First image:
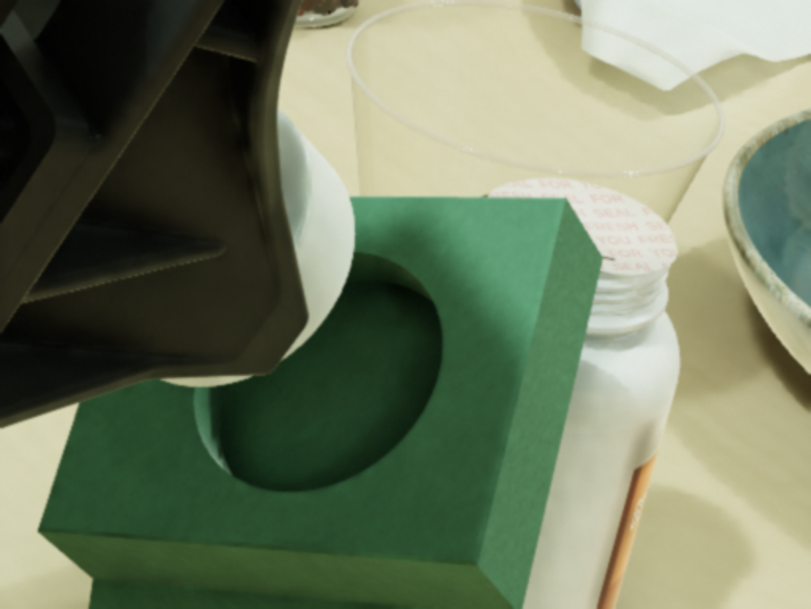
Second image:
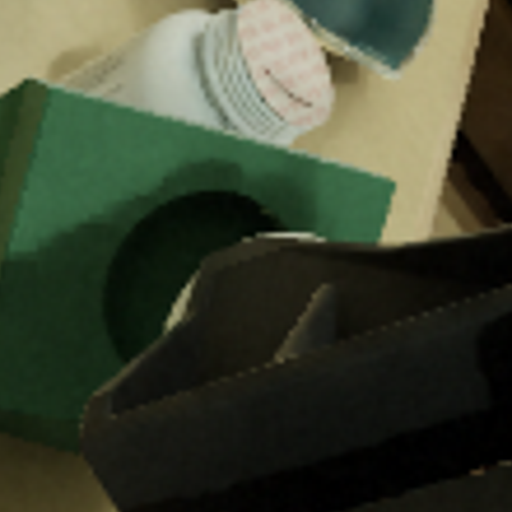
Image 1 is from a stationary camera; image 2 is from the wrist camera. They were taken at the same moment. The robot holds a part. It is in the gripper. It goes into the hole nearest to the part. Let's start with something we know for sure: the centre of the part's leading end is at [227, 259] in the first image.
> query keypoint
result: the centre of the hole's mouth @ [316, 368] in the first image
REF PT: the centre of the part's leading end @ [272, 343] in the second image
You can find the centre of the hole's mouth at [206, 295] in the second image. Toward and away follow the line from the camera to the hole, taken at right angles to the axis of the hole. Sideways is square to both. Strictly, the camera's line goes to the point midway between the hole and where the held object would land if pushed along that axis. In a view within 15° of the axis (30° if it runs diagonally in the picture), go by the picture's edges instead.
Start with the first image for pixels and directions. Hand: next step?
Tilt the part's rear end 2.5° to the right and 3.6° further from the camera, pivoting on its leading end. Then slide it straight in.
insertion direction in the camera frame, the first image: [0.37, 0.49, 0.79]
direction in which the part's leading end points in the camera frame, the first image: [0.37, 0.42, 0.83]
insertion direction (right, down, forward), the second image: [-0.43, -0.26, 0.86]
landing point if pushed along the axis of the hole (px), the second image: [207, 292]
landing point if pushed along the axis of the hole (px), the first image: [318, 365]
